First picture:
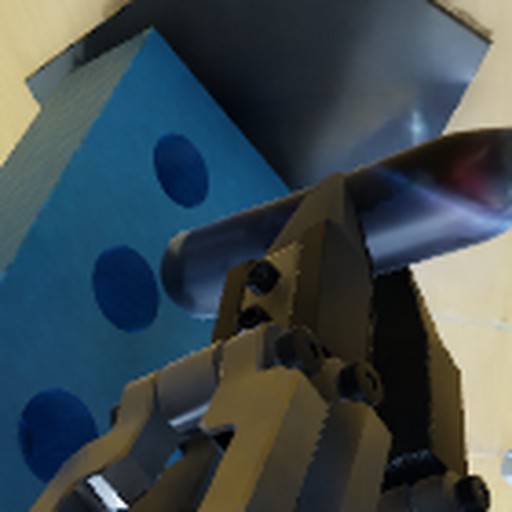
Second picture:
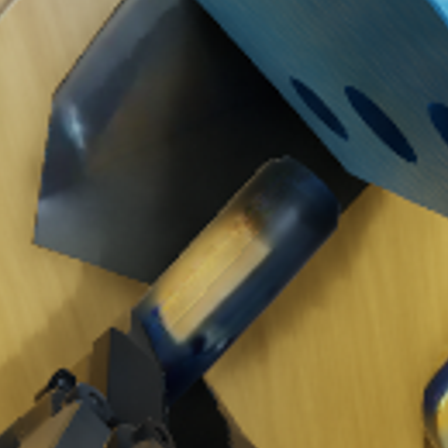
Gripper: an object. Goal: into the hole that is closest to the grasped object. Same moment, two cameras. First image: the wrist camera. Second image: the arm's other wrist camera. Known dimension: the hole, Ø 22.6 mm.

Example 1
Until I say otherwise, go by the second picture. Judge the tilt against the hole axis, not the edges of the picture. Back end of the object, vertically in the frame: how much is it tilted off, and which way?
4°, down

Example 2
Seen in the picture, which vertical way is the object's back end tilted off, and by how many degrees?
Down, 4°

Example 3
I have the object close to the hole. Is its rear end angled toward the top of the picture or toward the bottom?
Bottom

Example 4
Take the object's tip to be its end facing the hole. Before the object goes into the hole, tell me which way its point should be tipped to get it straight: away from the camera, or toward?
Toward
